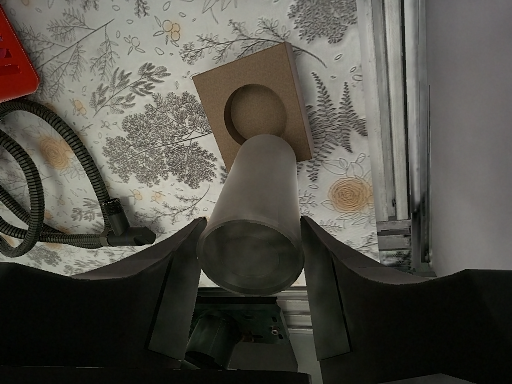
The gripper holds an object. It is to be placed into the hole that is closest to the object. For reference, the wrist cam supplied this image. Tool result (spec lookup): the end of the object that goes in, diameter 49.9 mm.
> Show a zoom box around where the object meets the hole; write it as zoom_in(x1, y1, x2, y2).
zoom_in(130, 40, 410, 320)
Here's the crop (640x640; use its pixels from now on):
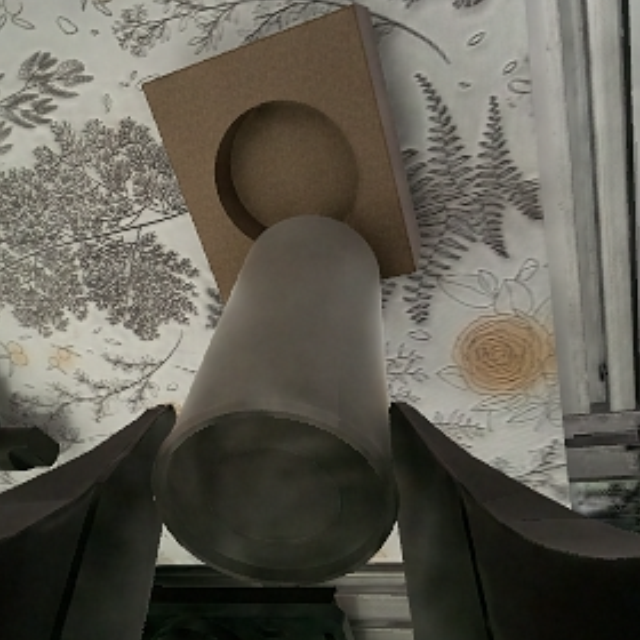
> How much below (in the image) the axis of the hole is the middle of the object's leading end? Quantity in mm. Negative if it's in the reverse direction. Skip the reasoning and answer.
34.0
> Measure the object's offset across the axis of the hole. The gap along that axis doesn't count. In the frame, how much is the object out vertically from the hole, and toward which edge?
34.0 mm, toward the bottom edge
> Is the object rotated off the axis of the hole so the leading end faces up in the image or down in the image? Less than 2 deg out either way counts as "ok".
Up
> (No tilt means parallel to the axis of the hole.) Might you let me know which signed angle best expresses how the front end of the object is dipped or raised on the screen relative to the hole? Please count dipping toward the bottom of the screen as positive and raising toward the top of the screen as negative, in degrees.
-3°
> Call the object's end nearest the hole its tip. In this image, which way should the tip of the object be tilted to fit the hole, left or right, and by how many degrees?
Right, 8 degrees
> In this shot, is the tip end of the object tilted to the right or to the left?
It's tilted to the left.
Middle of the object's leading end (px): (311, 279)
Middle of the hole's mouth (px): (284, 179)
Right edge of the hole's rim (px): (358, 184)
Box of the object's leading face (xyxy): [245, 214, 378, 337]
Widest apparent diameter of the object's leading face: 134 px
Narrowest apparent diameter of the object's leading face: 122 px
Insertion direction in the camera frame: [0.24, -0.46, 0.85]
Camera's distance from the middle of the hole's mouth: 21.9 cm
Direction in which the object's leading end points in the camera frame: [0.10, -0.51, 0.85]
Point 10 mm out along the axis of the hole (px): (277, 186)
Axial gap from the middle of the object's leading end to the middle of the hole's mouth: 7.3 mm
